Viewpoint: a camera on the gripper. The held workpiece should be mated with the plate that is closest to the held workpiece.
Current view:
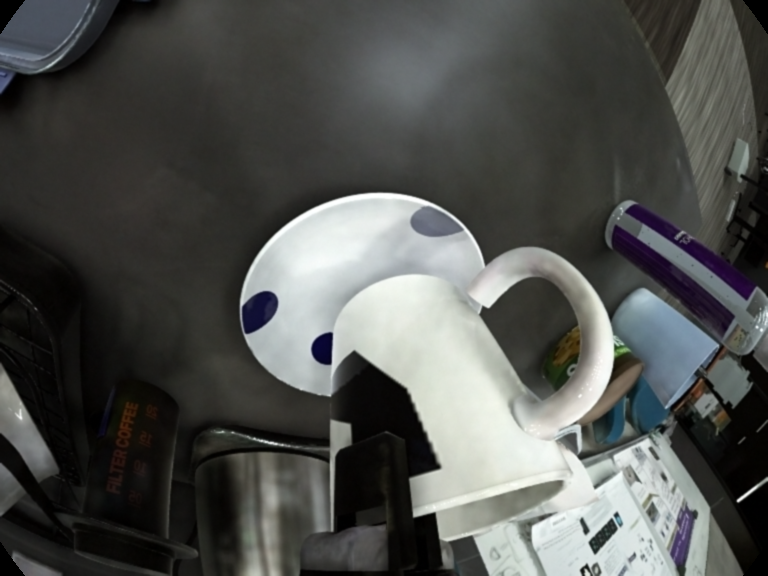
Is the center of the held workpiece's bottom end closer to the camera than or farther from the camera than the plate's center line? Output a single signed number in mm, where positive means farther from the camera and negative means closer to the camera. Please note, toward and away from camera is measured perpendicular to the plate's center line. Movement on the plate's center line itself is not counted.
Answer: 11
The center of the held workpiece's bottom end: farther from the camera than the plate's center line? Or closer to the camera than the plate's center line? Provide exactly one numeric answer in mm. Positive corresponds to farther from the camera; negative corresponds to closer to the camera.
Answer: 11
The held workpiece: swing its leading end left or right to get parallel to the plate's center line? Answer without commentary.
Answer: left
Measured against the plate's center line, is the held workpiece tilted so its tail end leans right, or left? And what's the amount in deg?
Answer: 6° left
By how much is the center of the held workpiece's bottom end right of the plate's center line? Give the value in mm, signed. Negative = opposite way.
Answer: 14
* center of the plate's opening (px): x=371, y=319
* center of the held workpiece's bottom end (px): x=404, y=330
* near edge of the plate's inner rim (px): x=324, y=210
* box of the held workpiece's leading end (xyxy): [334, 272, 470, 374]
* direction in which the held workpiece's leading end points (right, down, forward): [-0.14, -0.59, 0.80]
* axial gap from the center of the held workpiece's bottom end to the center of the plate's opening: 7 mm
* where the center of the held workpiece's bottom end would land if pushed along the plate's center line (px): x=400, y=323
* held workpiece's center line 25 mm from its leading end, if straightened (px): x=419, y=364
